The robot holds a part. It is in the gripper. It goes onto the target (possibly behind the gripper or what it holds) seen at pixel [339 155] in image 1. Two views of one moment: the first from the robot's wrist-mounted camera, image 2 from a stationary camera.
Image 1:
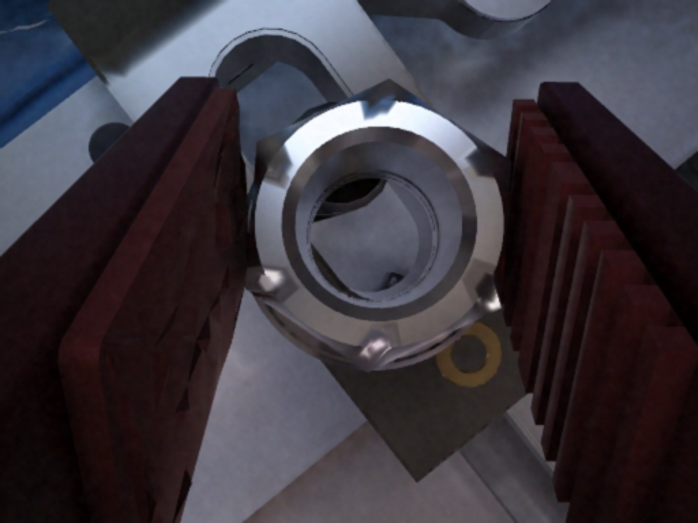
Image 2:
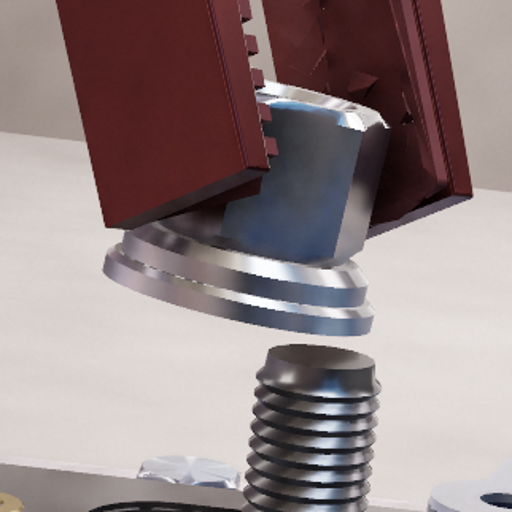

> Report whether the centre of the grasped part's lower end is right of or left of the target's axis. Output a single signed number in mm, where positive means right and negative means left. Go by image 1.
3.5

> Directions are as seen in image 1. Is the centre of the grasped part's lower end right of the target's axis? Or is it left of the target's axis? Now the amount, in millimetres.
3.5 mm right

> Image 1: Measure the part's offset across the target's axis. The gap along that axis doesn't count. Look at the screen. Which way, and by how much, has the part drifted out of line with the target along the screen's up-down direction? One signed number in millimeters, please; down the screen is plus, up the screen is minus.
+10.9 mm

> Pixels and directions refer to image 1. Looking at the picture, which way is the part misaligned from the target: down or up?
Down

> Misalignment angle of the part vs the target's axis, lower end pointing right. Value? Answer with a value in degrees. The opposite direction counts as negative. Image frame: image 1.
7

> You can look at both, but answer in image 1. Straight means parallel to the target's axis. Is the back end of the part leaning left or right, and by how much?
Left, 7°

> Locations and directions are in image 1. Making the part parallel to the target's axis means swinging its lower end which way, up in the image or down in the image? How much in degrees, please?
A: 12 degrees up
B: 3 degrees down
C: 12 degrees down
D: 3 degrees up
D

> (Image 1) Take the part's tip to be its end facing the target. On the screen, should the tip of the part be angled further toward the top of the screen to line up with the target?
Yes
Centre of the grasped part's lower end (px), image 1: [371, 239]
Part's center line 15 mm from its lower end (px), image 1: [375, 231]
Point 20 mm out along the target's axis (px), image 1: [359, 133]
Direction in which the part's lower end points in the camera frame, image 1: [0.00, 0.03, 1.00]
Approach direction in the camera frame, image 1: [-0.11, -0.03, 0.99]
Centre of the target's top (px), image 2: [321, 356]
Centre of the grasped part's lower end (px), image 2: [237, 299]
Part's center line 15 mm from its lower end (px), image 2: [266, 175]
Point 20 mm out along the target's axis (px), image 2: [340, 187]
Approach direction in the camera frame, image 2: [-0.12, 0.98, 0.17]
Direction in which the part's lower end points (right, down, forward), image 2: [-0.24, 0.97, 0.11]
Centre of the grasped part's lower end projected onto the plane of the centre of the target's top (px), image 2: [232, 338]
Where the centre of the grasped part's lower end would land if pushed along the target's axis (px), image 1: [366, 239]
